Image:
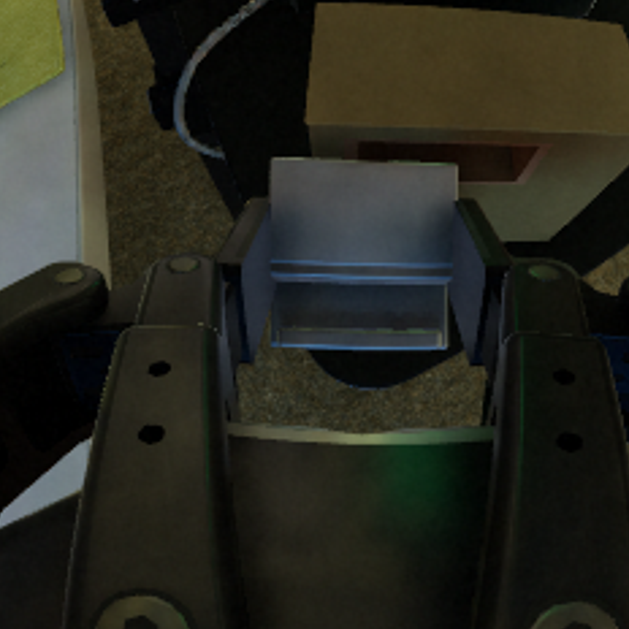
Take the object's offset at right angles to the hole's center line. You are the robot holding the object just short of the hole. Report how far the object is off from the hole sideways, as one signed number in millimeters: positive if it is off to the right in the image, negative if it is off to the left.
-20.0 mm
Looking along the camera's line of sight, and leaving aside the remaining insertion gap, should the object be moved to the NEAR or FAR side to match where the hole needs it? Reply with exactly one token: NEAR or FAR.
FAR
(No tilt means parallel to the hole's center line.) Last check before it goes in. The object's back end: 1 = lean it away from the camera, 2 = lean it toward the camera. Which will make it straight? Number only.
2
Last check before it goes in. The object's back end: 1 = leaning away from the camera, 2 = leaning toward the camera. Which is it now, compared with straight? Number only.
1
